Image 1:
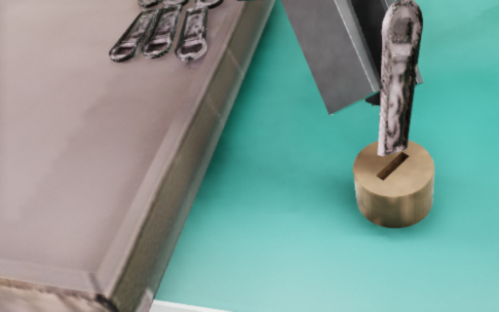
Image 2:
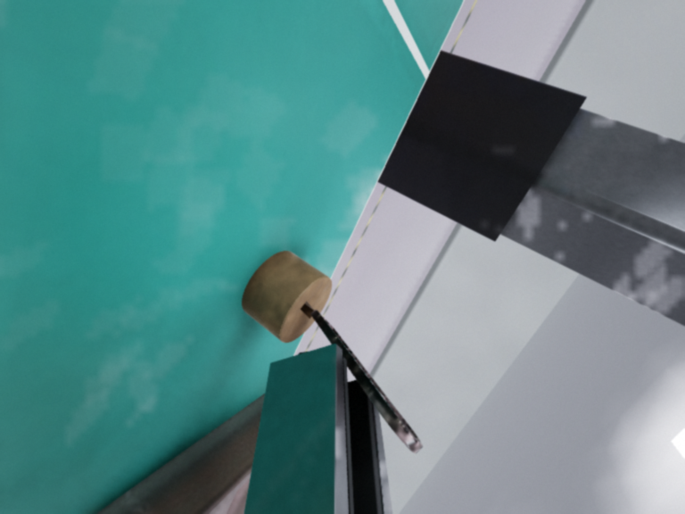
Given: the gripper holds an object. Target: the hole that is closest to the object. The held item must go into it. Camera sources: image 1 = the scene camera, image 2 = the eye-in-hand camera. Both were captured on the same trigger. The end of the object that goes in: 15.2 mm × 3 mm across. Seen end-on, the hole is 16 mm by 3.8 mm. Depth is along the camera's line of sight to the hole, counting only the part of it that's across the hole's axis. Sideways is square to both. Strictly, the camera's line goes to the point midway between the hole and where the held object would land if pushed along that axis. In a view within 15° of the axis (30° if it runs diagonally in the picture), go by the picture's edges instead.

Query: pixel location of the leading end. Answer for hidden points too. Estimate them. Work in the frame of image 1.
(392, 152)

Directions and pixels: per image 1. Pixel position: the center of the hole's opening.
(392, 165)

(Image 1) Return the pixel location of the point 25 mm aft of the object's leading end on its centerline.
(397, 87)

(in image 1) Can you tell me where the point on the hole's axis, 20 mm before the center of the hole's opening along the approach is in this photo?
(391, 130)

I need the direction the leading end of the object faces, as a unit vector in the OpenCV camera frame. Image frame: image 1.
[0.01, 0.95, 0.31]

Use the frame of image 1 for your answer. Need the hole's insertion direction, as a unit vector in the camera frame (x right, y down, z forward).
[0.23, 0.67, 0.71]

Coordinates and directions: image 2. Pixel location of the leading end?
(322, 321)

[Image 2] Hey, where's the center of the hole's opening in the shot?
(308, 310)

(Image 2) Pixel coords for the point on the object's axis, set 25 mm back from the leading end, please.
(355, 365)

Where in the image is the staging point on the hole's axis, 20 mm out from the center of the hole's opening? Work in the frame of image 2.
(348, 340)

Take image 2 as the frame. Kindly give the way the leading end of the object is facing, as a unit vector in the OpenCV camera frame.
[-0.48, -0.43, 0.77]

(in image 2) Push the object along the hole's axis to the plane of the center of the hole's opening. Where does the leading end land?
(307, 310)

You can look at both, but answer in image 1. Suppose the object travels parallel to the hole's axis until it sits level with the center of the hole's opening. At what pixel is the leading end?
(393, 165)

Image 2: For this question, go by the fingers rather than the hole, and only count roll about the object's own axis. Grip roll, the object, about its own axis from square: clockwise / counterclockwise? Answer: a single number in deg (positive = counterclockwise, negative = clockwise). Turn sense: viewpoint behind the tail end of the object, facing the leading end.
-1

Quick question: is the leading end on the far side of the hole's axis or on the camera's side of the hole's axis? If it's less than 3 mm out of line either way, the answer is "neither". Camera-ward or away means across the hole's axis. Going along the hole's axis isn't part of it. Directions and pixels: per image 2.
neither

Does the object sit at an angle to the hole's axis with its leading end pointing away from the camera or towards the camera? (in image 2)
Away

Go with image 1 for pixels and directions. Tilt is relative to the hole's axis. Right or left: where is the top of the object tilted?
right

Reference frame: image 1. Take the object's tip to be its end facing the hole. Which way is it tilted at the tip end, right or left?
left
